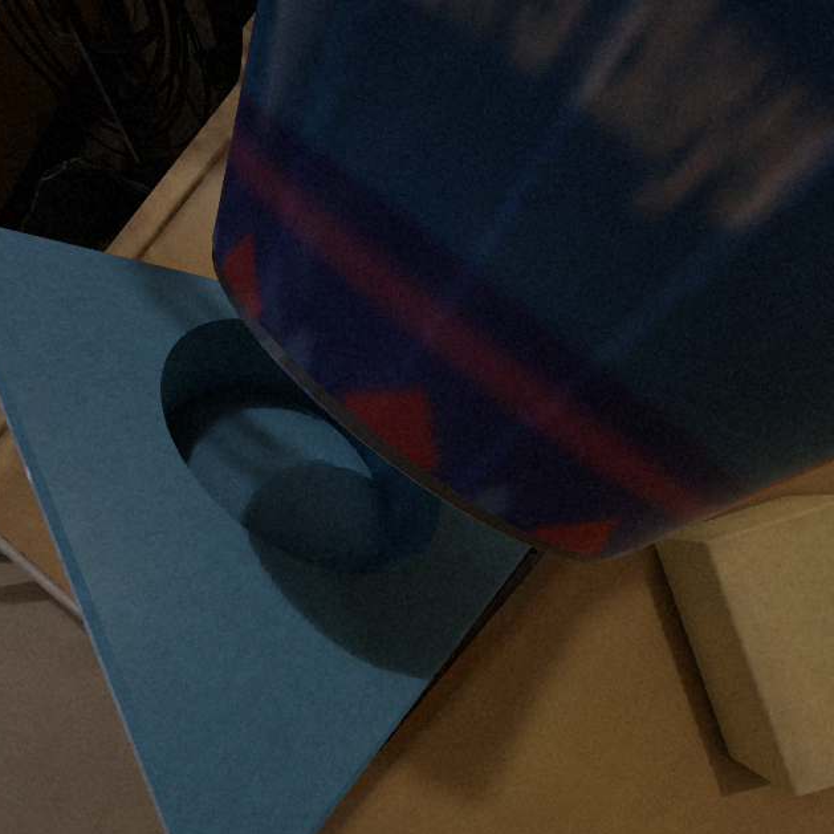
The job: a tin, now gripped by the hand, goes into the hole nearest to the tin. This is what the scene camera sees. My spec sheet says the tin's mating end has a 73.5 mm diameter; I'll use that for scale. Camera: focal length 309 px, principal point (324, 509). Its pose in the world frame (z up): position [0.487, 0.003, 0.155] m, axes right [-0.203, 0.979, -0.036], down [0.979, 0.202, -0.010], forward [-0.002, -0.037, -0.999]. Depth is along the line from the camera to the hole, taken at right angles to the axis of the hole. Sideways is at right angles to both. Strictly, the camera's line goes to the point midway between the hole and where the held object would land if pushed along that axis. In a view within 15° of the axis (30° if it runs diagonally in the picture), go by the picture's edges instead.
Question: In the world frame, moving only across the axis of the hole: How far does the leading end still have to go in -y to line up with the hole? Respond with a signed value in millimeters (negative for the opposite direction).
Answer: 5.2

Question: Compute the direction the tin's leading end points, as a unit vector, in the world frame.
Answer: [0.68, -0.36, -0.65]

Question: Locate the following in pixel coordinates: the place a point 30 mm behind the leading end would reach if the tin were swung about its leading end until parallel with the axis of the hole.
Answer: (659, 137)

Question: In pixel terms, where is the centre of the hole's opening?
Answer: (329, 428)

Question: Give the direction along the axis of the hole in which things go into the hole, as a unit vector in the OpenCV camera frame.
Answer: [-0.50, 0.48, 0.72]

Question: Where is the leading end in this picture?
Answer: (433, 374)

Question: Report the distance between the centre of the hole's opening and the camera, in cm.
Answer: 8.3 cm

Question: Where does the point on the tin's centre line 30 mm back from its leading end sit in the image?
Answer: (628, 126)

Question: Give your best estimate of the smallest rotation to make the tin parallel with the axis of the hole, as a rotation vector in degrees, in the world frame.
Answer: [-1, 7, -5]

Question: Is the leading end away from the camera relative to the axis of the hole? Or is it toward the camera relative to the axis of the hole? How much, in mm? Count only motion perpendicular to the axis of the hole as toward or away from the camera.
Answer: toward, 10.2 mm

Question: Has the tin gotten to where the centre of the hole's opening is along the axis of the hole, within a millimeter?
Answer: no

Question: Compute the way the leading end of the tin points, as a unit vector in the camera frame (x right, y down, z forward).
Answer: [-0.46, 0.60, 0.66]

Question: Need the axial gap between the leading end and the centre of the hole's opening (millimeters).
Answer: 29.4 mm

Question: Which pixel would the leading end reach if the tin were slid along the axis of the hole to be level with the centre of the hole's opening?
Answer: (340, 471)
